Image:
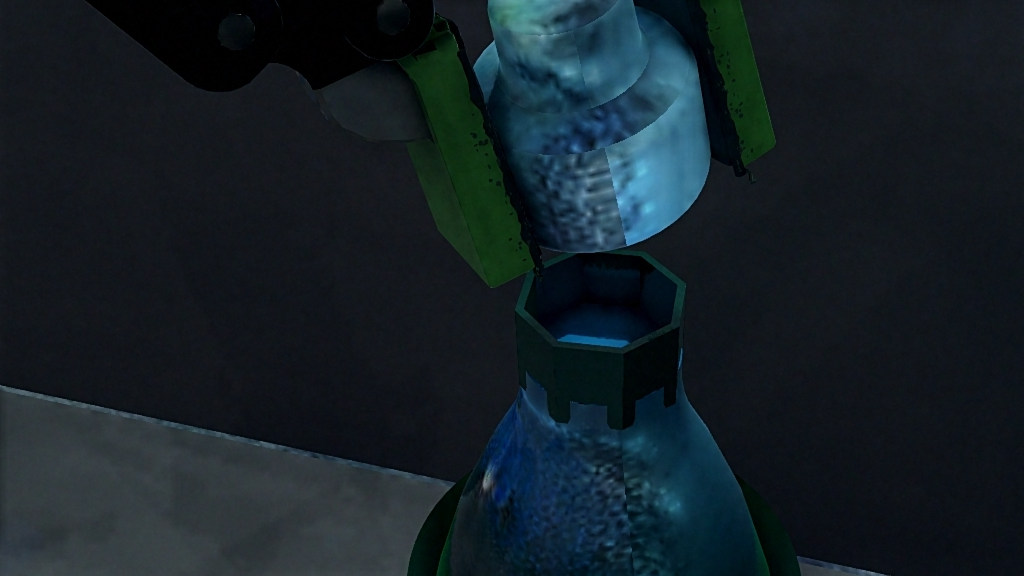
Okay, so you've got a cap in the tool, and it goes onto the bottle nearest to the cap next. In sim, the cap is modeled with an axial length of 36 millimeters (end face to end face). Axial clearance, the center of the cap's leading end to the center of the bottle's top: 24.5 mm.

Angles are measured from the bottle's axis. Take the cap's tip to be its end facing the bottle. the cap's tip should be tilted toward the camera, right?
yes

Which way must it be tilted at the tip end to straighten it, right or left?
left
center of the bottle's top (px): [601, 296]
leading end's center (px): [598, 172]
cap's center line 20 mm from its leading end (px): [575, 74]
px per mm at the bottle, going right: 6.0
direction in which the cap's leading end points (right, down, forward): [0.22, 0.62, 0.75]
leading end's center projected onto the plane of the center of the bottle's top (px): [598, 295]
